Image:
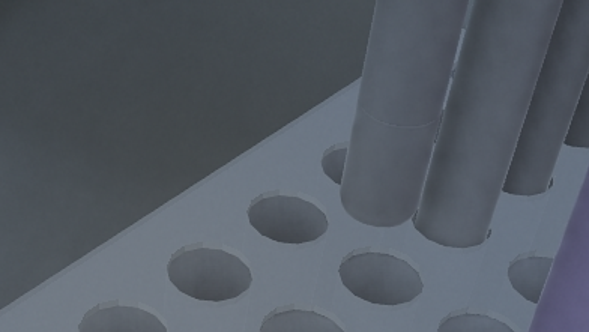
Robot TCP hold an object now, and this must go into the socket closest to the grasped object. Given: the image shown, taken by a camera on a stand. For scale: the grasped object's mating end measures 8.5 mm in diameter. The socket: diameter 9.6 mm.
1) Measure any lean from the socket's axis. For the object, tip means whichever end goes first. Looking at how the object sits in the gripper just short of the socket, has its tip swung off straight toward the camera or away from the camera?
Its tip has swung 3° toward the camera.
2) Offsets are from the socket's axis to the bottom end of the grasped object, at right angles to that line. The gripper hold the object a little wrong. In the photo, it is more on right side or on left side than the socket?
Left side
